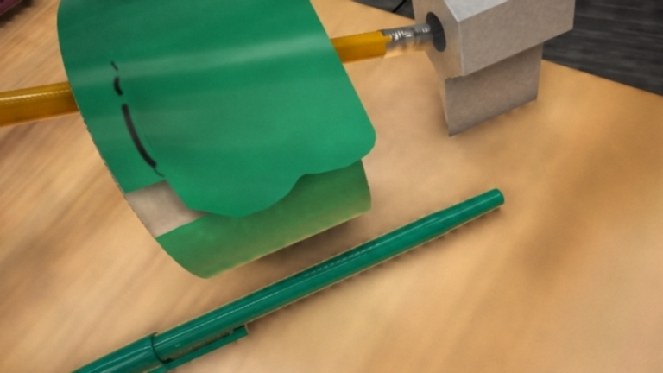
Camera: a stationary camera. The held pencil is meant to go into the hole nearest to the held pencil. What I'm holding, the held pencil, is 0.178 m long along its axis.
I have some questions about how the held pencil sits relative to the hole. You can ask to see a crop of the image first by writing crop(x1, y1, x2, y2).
crop(340, 0, 470, 130)
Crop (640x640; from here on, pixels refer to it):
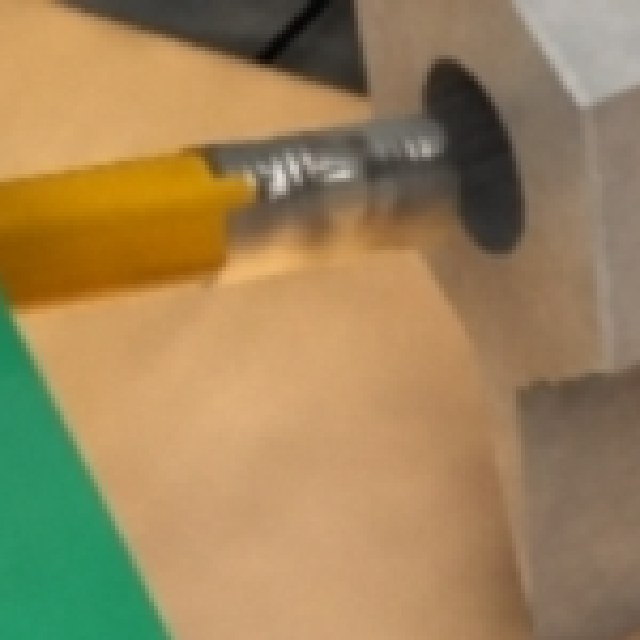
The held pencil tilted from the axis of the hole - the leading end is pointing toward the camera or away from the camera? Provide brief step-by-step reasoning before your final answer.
If it were straight, the held pencil would be seen about 70° from end-on
It's seen about 58° from end-on
Its rear end leans 70 - 58 = 12° toward the camera, so its leading end points away from the camera
Answer: away
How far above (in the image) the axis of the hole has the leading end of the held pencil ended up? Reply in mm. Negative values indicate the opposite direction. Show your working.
Leading end at (422, 182), hole at (471, 158)
Gap along the axis ≈ 3.6 mm
Pushed straight in, it lands at (477, 159)
Its miss has a component of 2.9 px down in the image
Scale that way ≈ 17.09 px/mm
Offset = 2.9 / 17.09 = 0.2 mm
Answer: -0.2
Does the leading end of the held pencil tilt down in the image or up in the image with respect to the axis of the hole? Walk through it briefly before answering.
Leading end at (422, 182)
20 mm back along its center line: (119, 234)
If it were straight, that would be at (116, 312)
The difference has a component of 69.4 px up in the image
At about 17.64 px/mm, that's 69.4 / 17.64 = 3.9 mm
Its rear end leans asin(3.9 / 20) = 11° that way, so its leading end points down in the image
Answer: down
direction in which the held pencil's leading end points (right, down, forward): [0.92, -0.25, 0.30]
